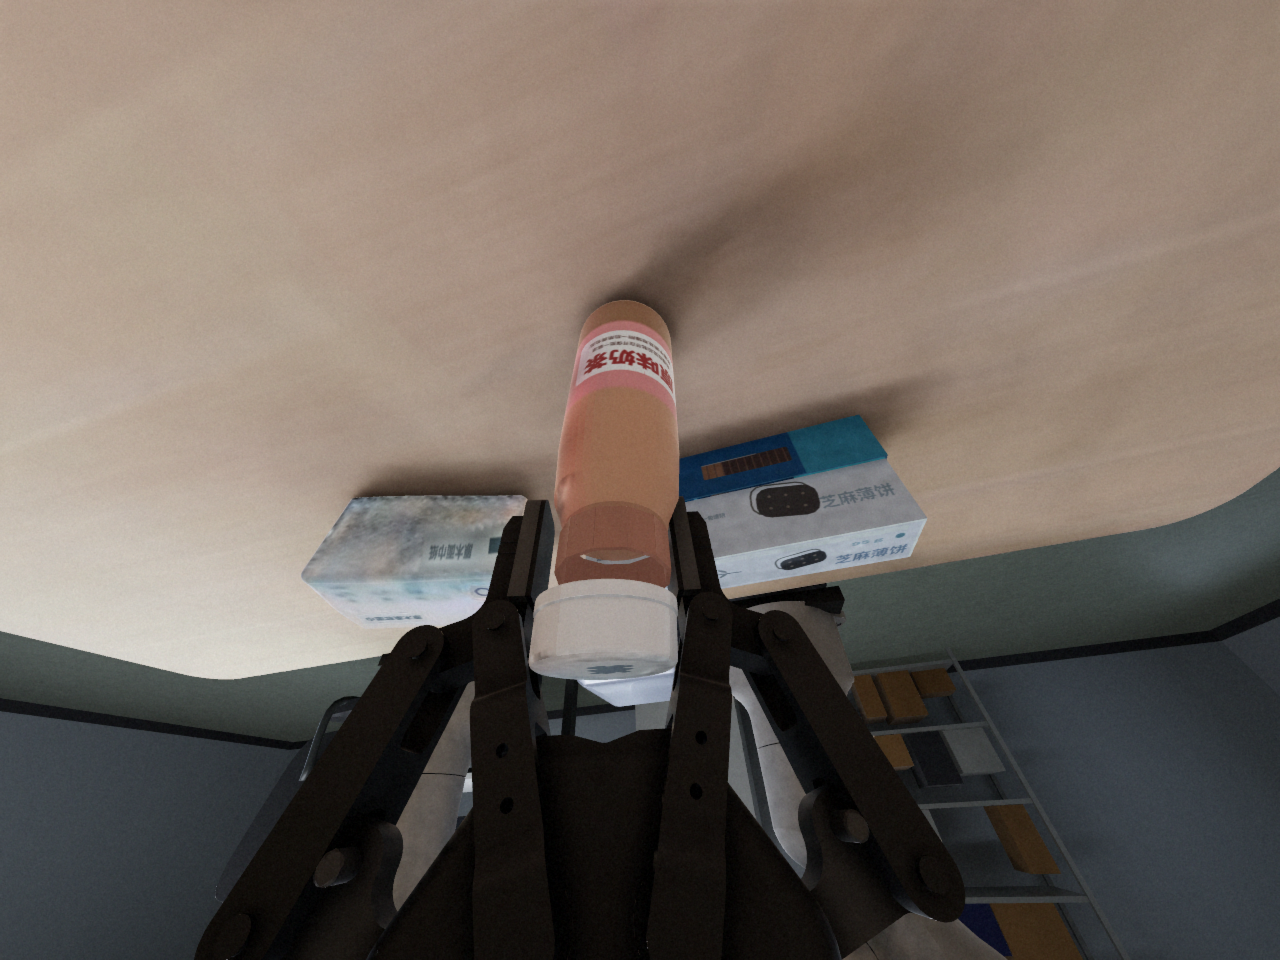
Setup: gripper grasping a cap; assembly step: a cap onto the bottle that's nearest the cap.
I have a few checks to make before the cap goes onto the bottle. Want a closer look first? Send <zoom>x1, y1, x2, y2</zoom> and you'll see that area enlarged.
<zoom>460, 500, 690, 730</zoom>
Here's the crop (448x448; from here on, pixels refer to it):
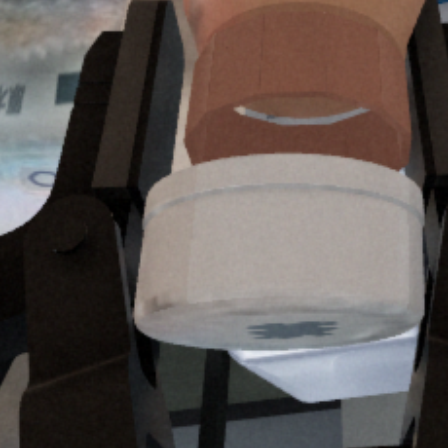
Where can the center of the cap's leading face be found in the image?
[286, 202]
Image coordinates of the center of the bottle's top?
[299, 154]
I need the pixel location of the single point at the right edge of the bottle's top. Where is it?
[412, 153]
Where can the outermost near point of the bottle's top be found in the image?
[301, 91]
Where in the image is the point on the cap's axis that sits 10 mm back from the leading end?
[285, 273]
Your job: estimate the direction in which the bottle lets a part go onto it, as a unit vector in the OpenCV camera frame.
[-0.04, -0.73, 0.68]
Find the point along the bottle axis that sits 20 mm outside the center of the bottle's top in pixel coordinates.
[298, 289]
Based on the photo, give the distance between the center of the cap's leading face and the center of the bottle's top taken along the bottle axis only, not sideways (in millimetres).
7 mm
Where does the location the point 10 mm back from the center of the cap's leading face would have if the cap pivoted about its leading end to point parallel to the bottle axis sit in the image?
[285, 270]
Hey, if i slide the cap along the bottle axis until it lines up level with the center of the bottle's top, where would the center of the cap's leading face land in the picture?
[287, 162]
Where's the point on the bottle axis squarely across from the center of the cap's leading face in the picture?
[299, 195]
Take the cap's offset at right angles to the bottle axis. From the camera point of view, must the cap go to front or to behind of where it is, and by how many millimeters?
To front, 3 mm
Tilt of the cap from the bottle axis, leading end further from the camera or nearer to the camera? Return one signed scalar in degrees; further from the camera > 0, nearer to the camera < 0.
-7
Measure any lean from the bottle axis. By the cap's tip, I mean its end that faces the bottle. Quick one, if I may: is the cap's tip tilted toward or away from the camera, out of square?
Toward
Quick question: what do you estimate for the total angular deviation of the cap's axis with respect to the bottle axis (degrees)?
7°
